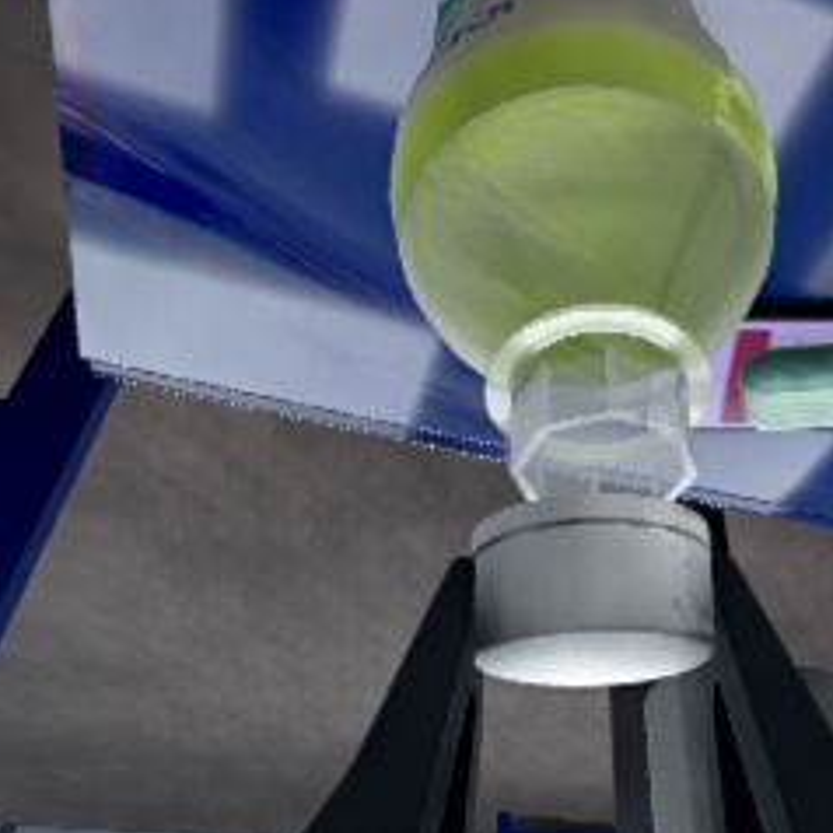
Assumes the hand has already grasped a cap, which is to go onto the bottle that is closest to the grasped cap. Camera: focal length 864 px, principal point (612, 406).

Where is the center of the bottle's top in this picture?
(603, 472)
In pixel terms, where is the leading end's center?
(591, 539)
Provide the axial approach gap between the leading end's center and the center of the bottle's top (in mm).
6
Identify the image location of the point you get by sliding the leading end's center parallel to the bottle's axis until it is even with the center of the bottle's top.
(589, 504)
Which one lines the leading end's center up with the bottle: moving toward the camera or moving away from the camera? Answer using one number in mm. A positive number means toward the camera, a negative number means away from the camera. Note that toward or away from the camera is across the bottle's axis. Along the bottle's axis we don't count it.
7
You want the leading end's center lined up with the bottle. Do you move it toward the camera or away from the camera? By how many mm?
7 mm toward
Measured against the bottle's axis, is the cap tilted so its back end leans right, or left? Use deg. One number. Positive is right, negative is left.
-1
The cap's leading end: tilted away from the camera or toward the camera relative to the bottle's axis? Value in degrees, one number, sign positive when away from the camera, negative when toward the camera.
-14
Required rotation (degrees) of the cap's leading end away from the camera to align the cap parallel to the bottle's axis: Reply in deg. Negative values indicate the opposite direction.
14
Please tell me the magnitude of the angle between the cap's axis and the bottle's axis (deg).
14
